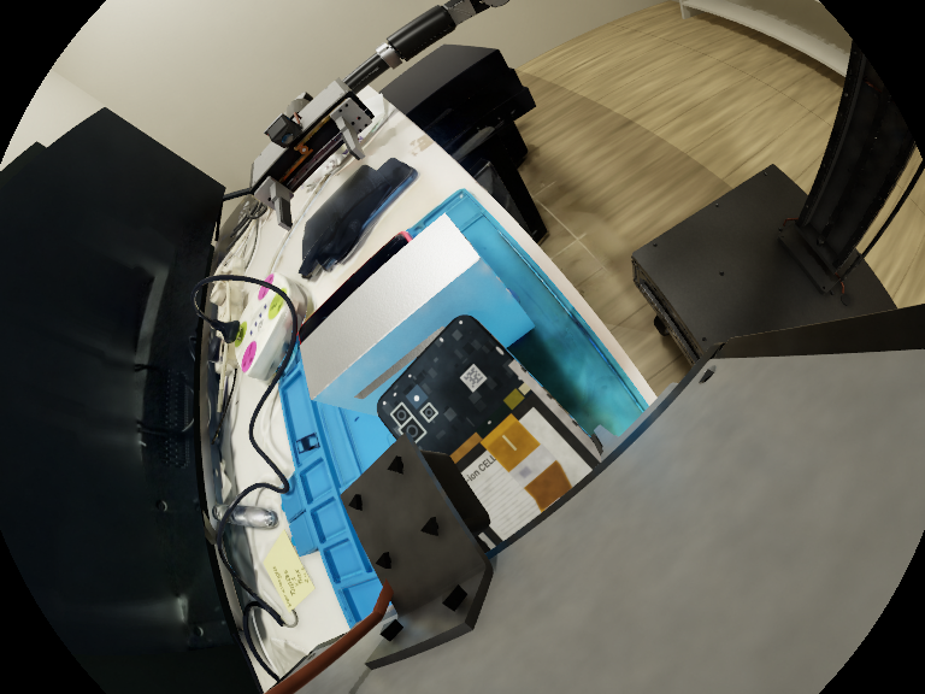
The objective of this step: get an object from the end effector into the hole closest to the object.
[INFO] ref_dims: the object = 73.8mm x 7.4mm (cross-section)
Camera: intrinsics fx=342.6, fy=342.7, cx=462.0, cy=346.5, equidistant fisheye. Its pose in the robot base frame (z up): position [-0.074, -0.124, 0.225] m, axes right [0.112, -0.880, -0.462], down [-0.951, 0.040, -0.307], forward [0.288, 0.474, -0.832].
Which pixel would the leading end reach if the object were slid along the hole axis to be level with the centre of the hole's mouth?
(406, 335)

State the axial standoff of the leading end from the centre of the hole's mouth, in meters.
0.0176 m

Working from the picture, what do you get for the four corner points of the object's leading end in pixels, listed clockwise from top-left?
(458, 313), (462, 316), (382, 401), (374, 402)

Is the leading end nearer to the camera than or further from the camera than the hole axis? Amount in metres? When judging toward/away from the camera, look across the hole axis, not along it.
nearer, 0.0251 m

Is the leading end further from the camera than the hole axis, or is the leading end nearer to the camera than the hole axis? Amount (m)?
nearer, 0.0251 m

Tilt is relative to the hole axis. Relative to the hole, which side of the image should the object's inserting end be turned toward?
Right

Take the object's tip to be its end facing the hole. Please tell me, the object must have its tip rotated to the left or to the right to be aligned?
To the right.

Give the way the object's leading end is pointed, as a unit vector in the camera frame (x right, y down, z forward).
[-0.65, -0.69, 0.31]

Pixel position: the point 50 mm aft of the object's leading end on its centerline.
(481, 432)

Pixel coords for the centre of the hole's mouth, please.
(399, 365)

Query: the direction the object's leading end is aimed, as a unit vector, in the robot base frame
[0.68, 0.69, 0.26]

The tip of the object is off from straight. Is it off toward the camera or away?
toward

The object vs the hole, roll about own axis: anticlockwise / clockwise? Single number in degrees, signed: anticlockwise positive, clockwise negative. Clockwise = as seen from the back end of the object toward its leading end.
0

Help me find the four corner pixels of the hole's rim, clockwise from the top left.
(353, 397), (442, 325), (449, 331), (362, 399)

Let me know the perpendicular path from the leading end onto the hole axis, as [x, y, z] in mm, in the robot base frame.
[-12.0, 16.7, -18.0]

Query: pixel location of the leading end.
(417, 360)

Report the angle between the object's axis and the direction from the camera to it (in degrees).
69°

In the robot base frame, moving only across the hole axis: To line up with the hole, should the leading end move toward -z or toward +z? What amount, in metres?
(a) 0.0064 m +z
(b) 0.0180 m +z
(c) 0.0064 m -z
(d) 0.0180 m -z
d

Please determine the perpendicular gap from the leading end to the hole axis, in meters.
0.0273 m
